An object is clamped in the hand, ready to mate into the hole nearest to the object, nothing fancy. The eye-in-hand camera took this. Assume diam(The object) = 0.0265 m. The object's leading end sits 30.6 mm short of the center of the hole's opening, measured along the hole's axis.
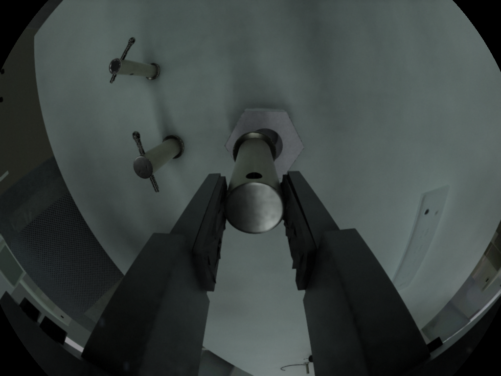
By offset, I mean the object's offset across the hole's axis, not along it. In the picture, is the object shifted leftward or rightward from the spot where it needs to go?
It's shifted leftward.

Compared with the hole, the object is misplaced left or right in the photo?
Left

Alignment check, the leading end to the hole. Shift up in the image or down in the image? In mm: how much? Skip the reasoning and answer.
4 mm down

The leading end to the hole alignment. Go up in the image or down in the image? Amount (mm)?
4 mm down
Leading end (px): (254, 152)
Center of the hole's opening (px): (264, 146)
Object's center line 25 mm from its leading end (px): (254, 165)
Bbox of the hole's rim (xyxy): [246, 128, 282, 162]
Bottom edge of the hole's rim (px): (264, 162)
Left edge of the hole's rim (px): (246, 145)
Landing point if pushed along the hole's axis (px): (255, 141)
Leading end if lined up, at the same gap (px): (266, 157)
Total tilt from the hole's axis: 0.7 degrees
